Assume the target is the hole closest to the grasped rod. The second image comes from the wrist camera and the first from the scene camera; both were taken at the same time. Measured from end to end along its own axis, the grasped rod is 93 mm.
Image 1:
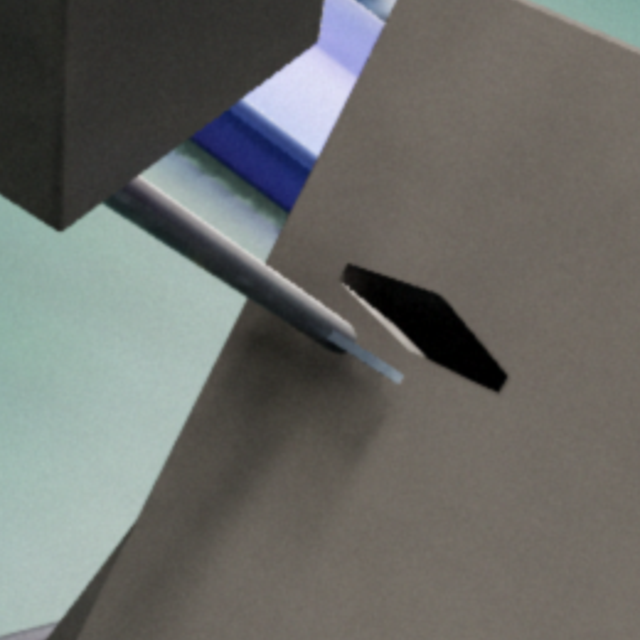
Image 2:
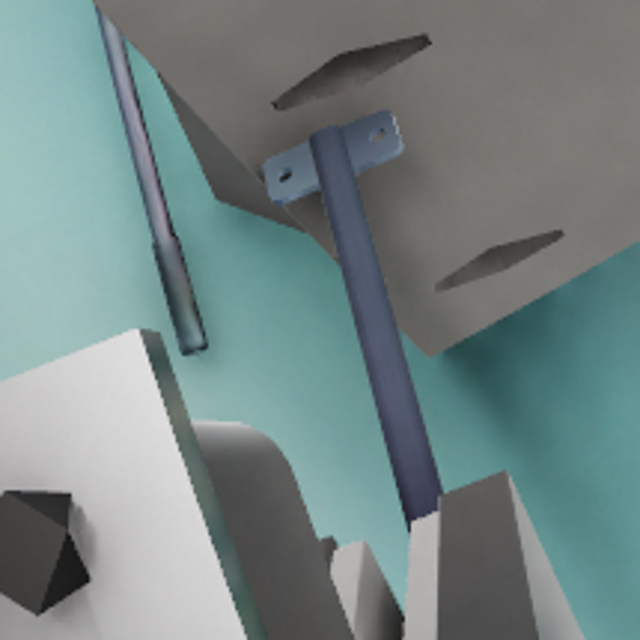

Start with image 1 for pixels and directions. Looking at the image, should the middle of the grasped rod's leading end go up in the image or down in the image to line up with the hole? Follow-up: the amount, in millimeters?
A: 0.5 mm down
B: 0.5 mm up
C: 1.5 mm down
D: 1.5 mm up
D

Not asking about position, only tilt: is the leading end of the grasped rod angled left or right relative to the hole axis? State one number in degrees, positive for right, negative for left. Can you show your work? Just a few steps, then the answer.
Leading end at (336,335)
50 mm back along its center line: (148,208)
If it were straight, that would be at (181,227)
The difference has a component of 34.3 px left
At about 11.71 px/mm, that's 34.3 / 11.71 = 2.9 mm
Its back end leans asin(2.9 / 50) = 3° that way, so its leading end points right
So: 3

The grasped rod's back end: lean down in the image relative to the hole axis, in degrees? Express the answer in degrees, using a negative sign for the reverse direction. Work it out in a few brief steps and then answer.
Leading end at (336,335)
50 mm back along its center line: (148,208)
If it were straight, that would be at (181,227)
The difference has a component of 21.0 px up in the image
At about 12.03 px/mm, that's 21.0 / 12.03 = 1.7 mm
Its back end leans asin(1.7 / 50) = 2° that way, so its leading end points down in the image
So: -2

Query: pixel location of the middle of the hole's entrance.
(424,322)

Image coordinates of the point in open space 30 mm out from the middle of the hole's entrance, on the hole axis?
(355,262)

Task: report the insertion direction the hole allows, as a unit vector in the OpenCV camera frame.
[0.20, 0.10, 0.98]

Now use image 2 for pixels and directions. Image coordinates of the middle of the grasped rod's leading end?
(325,135)

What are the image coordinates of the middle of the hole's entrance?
(349,70)

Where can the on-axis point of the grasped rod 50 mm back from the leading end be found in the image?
(413,467)

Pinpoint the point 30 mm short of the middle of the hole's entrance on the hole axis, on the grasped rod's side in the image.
(419,243)

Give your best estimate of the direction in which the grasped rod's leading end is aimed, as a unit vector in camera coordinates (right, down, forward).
[-0.21, -0.66, 0.73]

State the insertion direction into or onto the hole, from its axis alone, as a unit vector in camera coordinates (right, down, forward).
[-0.27, -0.63, 0.73]

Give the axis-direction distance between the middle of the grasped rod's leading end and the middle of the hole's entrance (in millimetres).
2.4 mm

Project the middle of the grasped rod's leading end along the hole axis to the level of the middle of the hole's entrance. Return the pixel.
(321,123)

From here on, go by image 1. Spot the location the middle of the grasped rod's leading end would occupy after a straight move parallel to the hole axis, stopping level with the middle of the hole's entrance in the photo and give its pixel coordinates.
(342,339)

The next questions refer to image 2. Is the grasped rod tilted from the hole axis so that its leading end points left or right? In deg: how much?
Right, 4°

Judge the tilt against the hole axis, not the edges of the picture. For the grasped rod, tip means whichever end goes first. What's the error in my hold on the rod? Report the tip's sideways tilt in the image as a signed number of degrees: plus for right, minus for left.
4°
